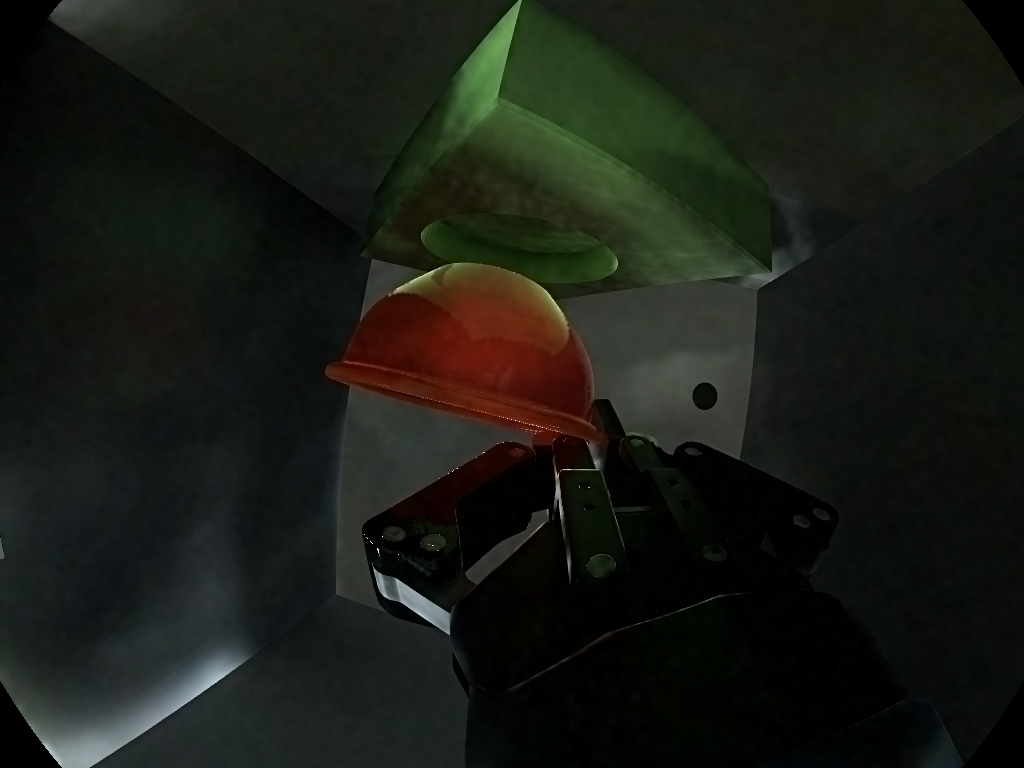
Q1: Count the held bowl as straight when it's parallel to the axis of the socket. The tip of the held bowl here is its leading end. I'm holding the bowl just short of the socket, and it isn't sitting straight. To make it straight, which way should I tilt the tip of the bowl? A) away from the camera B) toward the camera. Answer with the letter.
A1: B
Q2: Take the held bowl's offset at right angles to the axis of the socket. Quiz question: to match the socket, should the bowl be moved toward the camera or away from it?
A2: Toward it
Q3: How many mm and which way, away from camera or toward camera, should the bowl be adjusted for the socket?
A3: 5 mm toward the camera.
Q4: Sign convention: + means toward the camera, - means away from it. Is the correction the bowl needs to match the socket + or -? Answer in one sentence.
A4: The correction is +.
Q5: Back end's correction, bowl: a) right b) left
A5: a
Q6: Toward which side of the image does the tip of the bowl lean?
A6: Right
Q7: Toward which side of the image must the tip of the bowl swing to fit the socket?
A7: Left
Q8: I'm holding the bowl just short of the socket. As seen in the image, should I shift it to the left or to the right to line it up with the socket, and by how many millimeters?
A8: To the right, 8 mm
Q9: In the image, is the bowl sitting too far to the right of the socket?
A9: No
